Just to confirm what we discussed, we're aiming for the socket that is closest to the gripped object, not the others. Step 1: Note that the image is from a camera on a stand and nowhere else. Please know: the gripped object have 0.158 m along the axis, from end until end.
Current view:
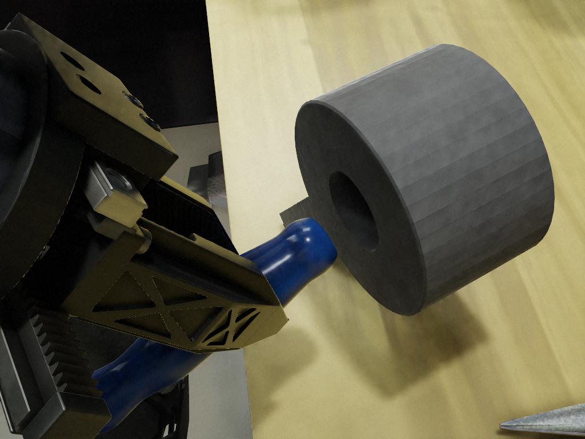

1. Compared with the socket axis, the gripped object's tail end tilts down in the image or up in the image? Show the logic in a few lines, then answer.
Leading end at x=324, y=235
50 mm back along its center line: x=191, y=333
If it were straight, that would be at x=177, y=311
The difference has a component of 27.3 px down in the image
At about 3.4 px/mm, that's 27.3 / 3.4 = 8.0 mm
Its tail end leans asin(8.0 / 50) = 9° that way, so its leading end points up in the image
So: down
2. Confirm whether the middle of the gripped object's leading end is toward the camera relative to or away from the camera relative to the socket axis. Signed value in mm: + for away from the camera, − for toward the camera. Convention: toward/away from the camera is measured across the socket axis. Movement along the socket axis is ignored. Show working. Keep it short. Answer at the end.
Leading end at x=324, y=235, socket at x=352, y=211
Gap along the axis ≈ 10.8 mm
Pushed straight in, it lands at x=354, y=220
Its miss has a component of 3.2 px away from the camera
Scale that way ≈ 1.1 px/mm
Offset = 3.2 / 1.1 = 2.9 mm
So: 2.9
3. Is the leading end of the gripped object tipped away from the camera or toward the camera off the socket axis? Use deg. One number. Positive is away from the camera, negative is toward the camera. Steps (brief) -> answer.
If it were straight, the gripped object would be seen about 73° from end-on
It's seen about 81° from end-on
Its tail end leans 81 - 73 = 8° away from the camera, so its leading end points toward the camera
So: -8
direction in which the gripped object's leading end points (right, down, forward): [0.80, -0.58, 0.13]
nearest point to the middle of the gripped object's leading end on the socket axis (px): x=323, y=226
